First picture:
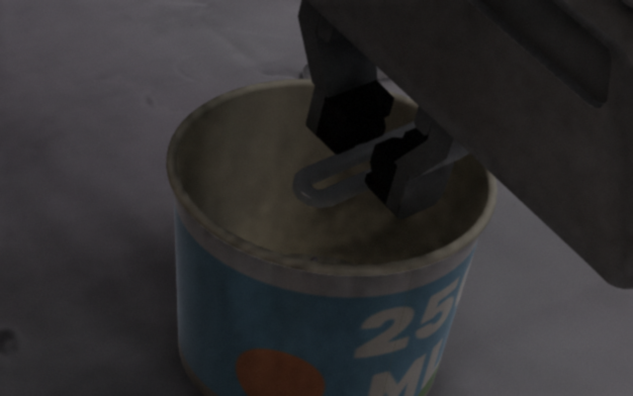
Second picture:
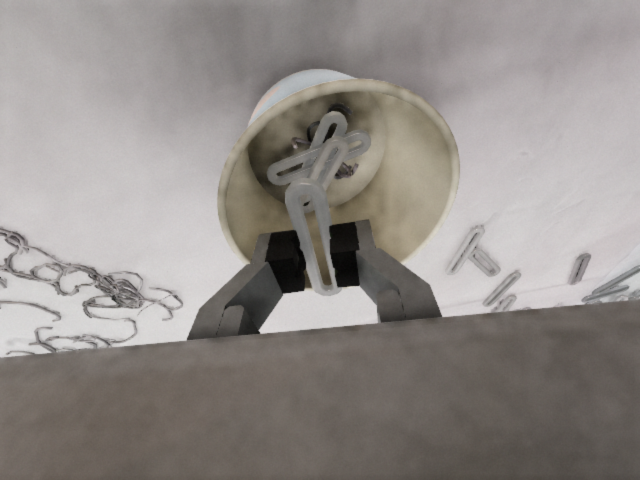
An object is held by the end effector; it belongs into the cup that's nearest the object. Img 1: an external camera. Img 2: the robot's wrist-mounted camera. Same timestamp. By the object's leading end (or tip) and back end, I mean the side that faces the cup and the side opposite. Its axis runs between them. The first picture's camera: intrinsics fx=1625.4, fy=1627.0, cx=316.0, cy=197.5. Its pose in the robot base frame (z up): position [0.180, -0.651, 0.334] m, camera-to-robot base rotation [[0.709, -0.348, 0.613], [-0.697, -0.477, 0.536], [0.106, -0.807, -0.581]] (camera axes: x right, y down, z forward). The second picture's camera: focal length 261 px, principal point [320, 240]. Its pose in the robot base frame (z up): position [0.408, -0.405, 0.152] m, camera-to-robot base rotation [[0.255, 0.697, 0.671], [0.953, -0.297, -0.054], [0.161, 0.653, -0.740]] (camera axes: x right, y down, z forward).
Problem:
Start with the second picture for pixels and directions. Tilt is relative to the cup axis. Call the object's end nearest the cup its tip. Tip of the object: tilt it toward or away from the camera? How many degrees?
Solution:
Toward, 3°

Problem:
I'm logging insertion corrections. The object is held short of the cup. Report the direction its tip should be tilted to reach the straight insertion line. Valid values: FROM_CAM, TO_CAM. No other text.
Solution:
TO_CAM

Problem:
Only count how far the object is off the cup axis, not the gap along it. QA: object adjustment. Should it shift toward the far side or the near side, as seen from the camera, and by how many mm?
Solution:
Near side, 4.6 mm

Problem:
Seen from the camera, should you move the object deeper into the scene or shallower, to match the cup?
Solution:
Shallower

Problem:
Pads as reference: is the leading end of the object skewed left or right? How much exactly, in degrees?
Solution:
0°

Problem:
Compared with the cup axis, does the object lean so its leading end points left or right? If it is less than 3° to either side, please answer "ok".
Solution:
right

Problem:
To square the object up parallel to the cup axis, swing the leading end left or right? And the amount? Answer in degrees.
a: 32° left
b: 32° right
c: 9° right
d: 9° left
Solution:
d
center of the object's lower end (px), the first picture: [378, 164]
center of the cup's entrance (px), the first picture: [333, 165]
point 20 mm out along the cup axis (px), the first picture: [341, 107]
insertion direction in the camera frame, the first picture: [-0.11, 0.81, 0.58]
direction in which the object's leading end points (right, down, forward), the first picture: [-0.18, 0.70, 0.69]
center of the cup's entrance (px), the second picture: [343, 217]
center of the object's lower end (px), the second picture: [318, 244]
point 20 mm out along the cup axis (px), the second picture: [357, 251]
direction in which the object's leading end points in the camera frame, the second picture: [0.01, -0.66, 0.75]
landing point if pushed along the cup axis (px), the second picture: [316, 234]
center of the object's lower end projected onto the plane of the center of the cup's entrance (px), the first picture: [376, 181]

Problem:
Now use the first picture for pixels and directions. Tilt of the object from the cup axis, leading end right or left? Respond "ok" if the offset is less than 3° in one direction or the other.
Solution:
left

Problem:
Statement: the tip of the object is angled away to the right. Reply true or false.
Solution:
false
